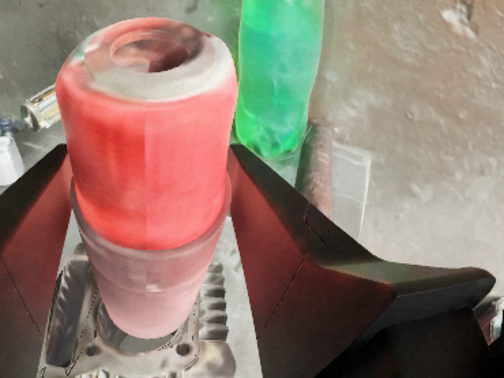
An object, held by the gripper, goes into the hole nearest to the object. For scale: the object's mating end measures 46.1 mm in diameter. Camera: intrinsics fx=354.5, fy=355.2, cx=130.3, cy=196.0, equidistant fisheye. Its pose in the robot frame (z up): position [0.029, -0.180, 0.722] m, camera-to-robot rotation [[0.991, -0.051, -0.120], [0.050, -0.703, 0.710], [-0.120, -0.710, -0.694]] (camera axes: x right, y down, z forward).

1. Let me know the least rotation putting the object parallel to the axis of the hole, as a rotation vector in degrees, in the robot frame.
[-10, -5, 0]
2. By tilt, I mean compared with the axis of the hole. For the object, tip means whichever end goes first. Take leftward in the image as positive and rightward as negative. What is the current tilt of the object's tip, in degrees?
3°
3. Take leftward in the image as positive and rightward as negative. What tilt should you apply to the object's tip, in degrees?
-3°
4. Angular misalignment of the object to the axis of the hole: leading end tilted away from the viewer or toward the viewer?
away
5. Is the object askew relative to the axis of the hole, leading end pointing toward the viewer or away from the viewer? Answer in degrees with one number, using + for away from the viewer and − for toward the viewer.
+11
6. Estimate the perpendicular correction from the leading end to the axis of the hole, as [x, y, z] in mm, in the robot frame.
[-7.2, 0.6, 0.0]
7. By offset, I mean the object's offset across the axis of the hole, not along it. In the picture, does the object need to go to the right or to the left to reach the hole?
It needs to go to the left.
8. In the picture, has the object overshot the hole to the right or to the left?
It has overshot to the right.
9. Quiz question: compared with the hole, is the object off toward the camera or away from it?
Toward it
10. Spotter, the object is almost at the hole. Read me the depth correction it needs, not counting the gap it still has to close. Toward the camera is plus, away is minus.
-2.0 mm
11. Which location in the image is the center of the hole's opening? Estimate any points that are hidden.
(139,313)
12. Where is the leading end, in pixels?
(148,295)
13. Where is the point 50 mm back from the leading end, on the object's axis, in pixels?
(149,254)
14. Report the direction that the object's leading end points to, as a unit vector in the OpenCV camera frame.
[0.04, 0.58, 0.82]
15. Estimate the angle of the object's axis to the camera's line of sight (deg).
19°
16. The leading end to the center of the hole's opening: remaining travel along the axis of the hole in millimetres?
22.1 mm
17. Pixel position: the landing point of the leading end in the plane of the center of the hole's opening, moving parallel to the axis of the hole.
(151,314)
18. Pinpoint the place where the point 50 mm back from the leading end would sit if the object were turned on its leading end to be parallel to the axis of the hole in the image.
(139,235)
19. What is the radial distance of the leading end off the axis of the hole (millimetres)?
7.2 mm
